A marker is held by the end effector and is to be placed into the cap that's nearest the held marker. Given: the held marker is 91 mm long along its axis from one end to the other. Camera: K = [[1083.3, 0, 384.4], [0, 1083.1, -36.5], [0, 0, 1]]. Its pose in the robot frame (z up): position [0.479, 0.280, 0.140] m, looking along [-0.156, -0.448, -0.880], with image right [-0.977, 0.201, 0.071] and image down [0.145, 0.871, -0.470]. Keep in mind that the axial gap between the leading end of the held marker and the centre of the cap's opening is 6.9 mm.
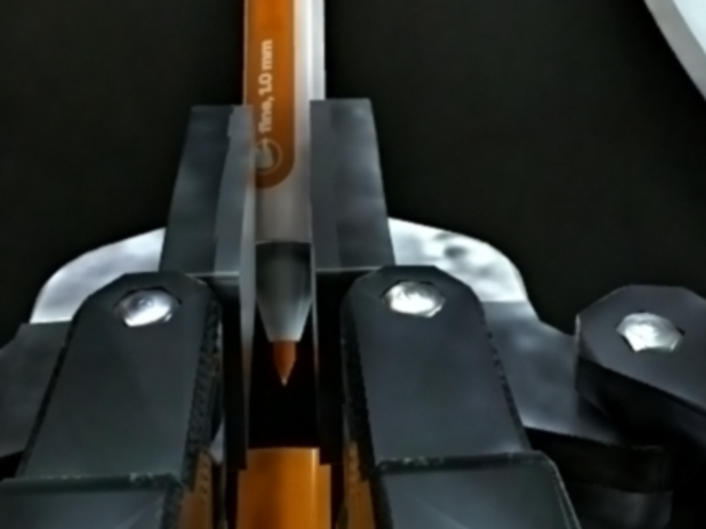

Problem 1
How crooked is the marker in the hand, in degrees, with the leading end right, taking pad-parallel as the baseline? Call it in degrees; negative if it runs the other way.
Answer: 0

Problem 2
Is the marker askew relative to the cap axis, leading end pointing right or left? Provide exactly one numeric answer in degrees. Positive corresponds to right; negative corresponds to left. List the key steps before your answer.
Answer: Leading end at (284, 386)
30 mm back along its center line: (284, 133)
If it were straight, that would be at (287, 139)
The difference has a component of 4.0 px left
At about 7.82 px/mm, that's 4.0 / 7.82 = 0.5 mm
Its tail end leans asin(0.5 / 30) = 1° that way, so its leading end points right
Answer: +1

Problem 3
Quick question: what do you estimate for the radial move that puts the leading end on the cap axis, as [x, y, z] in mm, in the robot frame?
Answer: [-0.2, 0.0, 0.5]

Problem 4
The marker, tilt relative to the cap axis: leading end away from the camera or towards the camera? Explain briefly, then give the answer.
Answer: Leading end at (284, 386)
30 mm back along its center line: (284, 133)
If it were straight, that would be at (287, 139)
The difference has a component of 7.0 px towards the camera
At about 2.55 px/mm, that's 7.0 / 2.55 = 2.7 mm
Its tail end leans asin(2.7 / 30) = 5° that way, so its leading end points away from the camera
Answer: away

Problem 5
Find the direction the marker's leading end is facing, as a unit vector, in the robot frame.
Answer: [0.16, 0.98, -0.09]

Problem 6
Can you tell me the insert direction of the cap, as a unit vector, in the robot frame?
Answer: [0.17, 0.98, 0.00]

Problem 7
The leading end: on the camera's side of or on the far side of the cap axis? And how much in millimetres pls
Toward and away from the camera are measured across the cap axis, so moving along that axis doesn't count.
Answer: Can't tell exactly from this view: somewhere between 4.0 mm to the camera's side and 8.0 mm to the far side. I'd look again from closer, or from another side.

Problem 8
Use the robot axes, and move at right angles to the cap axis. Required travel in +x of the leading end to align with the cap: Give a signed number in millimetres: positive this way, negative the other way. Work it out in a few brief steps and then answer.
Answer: Move right ≈ 0.2 mm, along [-0.98, 0.17, -0.01]
Move away from the camera ≈ -0.5 mm, along [0.01, 0.00, -1.00]
x: 0.2 × -0.98 + -0.5 × 0.01 = -0.2 mm
Answer: -0.2
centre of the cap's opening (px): (284, 451)
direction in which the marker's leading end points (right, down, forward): [0.04, 0.92, -0.38]
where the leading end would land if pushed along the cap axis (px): (283, 451)
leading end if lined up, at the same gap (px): (285, 385)
